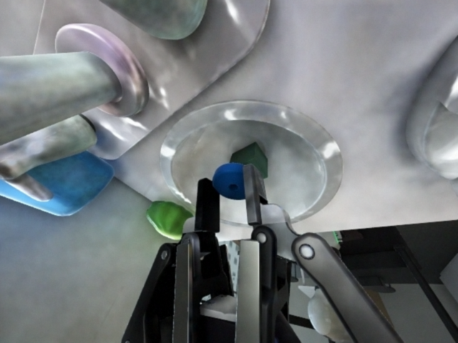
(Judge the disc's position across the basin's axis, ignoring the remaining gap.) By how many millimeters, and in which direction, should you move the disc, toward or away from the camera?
25.5 mm away from the camera
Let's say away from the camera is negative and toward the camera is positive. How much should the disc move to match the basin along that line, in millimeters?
-25.5 mm
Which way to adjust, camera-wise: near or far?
Far.
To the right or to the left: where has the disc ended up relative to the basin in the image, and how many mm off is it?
To the left, 7.2 mm
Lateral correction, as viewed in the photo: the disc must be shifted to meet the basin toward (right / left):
Right
